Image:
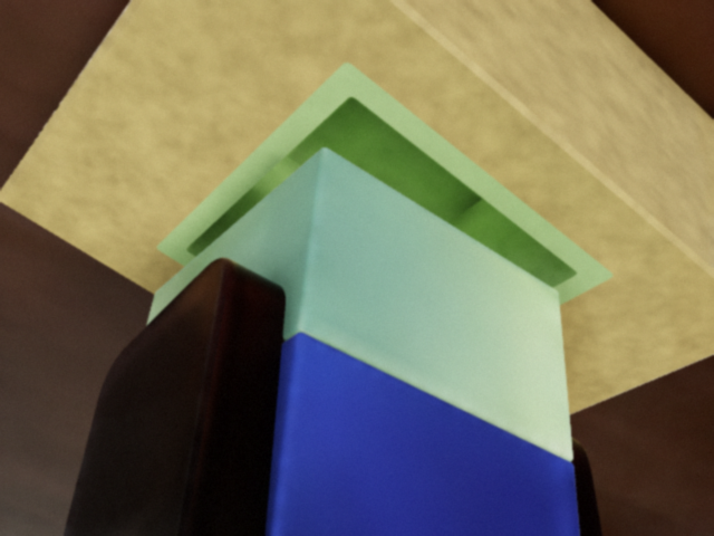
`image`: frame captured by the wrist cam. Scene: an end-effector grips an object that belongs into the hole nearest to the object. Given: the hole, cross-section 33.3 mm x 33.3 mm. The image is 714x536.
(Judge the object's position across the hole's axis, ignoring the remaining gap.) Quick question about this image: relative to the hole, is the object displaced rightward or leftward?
It's displaced leftward.

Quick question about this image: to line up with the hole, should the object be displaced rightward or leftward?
It should be displaced rightward.

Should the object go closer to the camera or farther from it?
Farther

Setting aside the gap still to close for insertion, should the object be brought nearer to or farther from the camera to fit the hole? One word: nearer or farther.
farther

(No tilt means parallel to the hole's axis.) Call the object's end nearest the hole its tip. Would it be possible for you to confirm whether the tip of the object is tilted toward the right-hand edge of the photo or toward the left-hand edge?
It is tilted toward the left-hand edge.

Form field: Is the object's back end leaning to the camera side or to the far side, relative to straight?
The back end leans 4° to the far side.
